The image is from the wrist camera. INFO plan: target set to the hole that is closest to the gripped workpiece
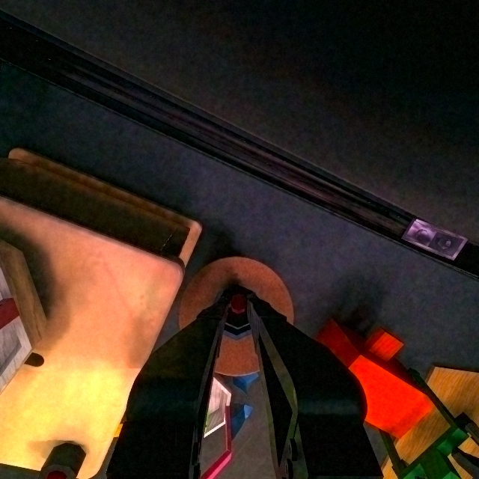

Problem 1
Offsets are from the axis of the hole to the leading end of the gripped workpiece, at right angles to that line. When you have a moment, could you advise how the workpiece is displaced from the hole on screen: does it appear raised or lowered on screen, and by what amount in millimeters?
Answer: Raised, 1.6 mm

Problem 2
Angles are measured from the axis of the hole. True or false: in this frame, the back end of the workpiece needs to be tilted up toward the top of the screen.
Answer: False

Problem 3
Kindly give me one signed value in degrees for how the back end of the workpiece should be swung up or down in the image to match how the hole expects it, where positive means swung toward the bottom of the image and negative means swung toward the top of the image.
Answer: +3°
